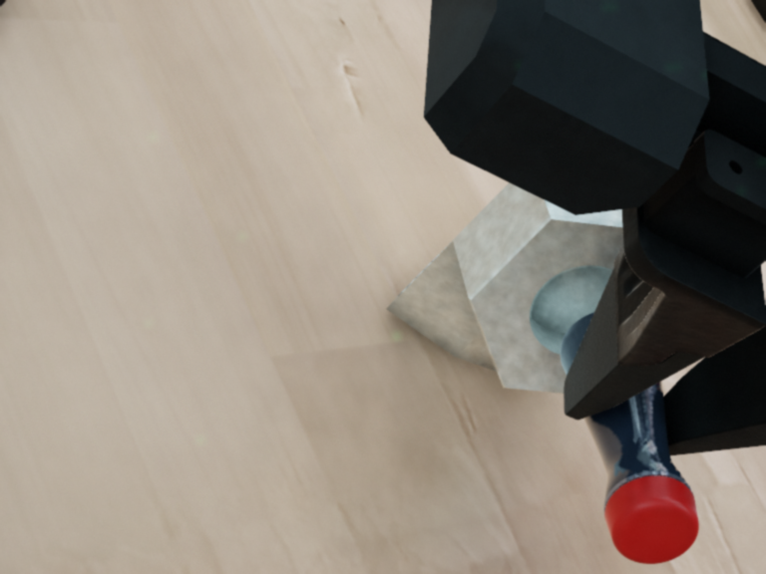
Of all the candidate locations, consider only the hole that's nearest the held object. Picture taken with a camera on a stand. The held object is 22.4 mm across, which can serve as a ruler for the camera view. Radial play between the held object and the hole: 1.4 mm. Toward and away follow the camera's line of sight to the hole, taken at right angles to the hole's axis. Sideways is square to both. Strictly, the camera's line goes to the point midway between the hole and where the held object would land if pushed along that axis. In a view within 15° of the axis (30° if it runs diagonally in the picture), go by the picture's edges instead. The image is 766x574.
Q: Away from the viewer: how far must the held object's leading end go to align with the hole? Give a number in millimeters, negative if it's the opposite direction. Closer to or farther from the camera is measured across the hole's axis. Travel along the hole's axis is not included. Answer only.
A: -7
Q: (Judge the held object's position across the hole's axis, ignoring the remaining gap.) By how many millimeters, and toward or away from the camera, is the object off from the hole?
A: 7 mm away from the camera.
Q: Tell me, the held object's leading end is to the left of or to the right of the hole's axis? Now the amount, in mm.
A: 2 mm right
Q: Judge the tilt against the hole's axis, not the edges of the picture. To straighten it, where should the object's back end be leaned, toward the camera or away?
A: It should be leaned toward the camera.
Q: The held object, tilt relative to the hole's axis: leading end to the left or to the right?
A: Right
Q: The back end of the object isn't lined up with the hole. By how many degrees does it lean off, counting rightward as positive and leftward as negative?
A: -4°
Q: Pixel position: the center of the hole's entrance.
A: (583, 311)
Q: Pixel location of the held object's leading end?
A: (607, 346)
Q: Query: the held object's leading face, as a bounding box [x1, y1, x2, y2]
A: [559, 307, 655, 383]
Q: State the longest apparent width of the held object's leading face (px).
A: 97
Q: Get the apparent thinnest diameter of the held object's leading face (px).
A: 75
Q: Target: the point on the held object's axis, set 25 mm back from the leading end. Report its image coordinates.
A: (625, 415)
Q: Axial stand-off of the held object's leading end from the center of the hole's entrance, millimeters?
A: 6 mm
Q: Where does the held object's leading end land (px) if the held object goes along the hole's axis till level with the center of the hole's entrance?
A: (602, 332)
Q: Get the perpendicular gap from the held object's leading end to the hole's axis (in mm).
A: 8
